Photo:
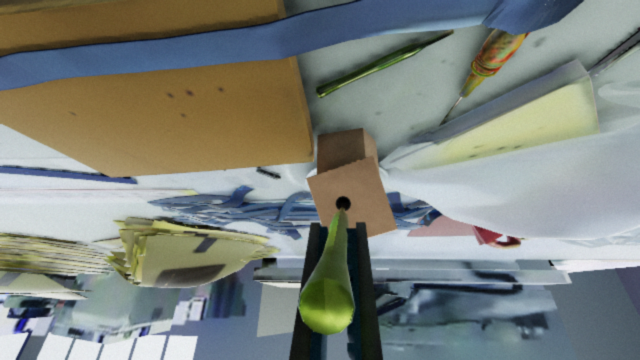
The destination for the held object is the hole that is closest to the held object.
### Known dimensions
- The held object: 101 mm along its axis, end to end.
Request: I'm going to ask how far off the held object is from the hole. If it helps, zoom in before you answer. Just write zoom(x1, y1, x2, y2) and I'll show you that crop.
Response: zoom(280, 150, 380, 250)
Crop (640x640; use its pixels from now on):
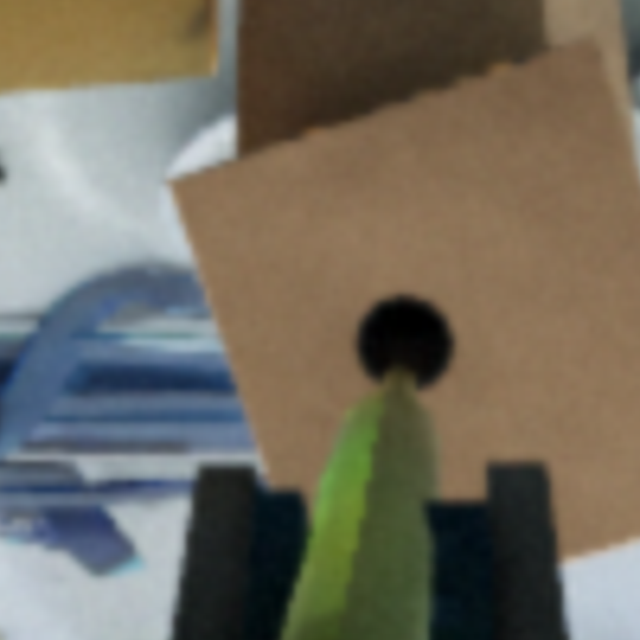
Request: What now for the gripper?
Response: It's lined up and straight, so push it straight in.
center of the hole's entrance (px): [404, 344]
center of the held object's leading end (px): [398, 384]
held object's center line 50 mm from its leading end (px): [374, 525]
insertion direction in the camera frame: [0.11, -0.04, 0.99]
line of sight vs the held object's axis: 10.2 degrees
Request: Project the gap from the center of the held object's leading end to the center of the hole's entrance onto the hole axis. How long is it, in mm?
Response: Unclear when looking along the axis: roughly 12 to 30 mm. A look from the side would help.
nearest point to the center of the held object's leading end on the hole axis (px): [400, 382]
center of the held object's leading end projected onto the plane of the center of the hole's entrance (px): [402, 345]
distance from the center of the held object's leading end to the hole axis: 0.3 mm
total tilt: 0.7 degrees
